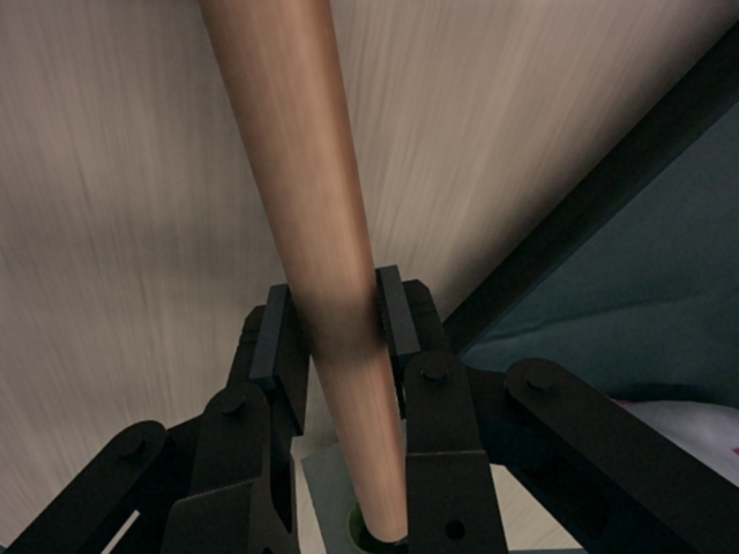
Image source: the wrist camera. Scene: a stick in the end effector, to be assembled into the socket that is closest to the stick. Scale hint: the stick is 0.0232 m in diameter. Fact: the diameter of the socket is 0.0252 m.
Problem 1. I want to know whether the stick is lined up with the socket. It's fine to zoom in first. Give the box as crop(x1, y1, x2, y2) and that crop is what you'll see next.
crop(330, 374, 510, 554)
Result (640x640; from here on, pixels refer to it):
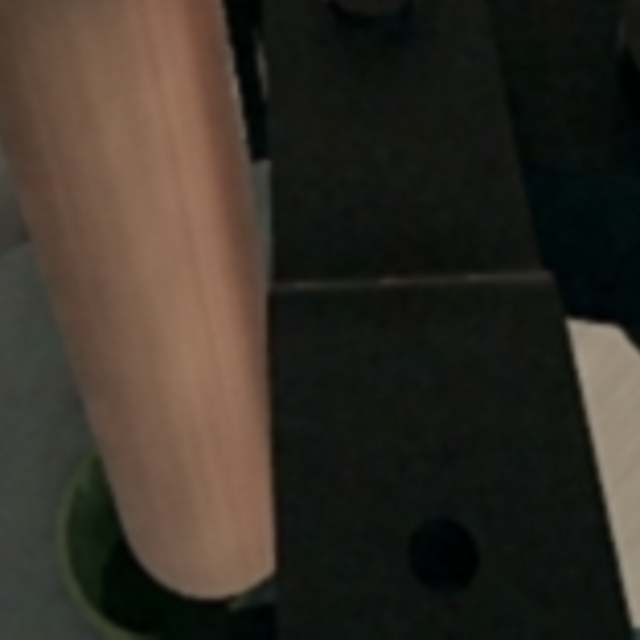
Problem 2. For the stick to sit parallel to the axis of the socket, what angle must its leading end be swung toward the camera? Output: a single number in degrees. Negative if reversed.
-3
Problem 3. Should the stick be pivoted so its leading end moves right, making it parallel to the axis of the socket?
Yes
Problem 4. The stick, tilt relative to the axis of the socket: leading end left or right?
Left
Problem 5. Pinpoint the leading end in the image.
(212, 501)
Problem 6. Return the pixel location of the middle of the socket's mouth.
(162, 524)
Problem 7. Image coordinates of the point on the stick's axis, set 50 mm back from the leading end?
(159, 281)
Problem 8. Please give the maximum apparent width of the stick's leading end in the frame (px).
192 px
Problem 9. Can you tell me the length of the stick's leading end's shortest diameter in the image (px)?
179 px
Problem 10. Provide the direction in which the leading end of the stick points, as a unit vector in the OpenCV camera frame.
[0.14, 0.81, 0.57]
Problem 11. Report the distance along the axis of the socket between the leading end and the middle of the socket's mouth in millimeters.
4 mm
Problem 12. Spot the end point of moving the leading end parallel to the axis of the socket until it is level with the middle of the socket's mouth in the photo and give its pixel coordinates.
(216, 513)
